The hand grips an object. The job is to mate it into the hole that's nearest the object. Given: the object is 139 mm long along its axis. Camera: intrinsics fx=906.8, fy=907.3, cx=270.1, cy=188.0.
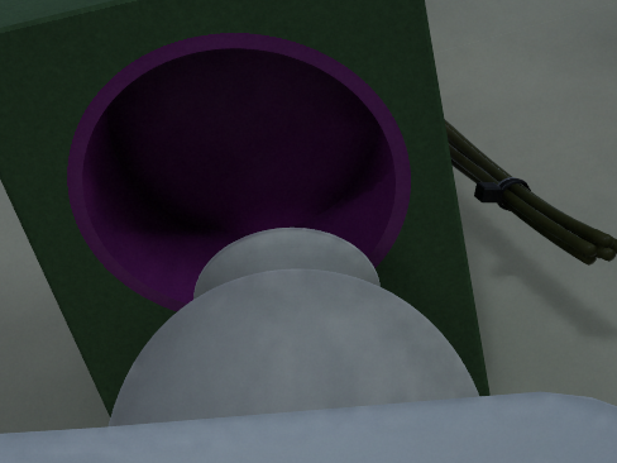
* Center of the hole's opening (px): (239, 192)
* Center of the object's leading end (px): (287, 299)
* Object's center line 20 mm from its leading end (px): (290, 359)
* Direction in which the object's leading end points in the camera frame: [-0.03, -0.59, 0.81]
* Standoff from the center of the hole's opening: 15.1 mm
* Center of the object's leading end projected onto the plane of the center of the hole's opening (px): (286, 263)

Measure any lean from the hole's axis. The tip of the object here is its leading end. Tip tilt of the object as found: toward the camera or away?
As found, the tip is tilted 5° toward the camera.

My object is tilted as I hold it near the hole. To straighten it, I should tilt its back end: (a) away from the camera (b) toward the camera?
b

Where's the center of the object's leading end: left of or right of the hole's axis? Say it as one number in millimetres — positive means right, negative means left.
12.5

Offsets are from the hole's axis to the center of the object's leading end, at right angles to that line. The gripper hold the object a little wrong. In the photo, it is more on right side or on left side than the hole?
Right side

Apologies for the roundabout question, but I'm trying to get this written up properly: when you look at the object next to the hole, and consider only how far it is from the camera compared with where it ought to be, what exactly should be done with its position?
Move it closer to the camera

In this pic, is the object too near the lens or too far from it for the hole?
Too far

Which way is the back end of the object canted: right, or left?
It's canted right.

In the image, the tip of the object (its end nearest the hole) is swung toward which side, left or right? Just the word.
left
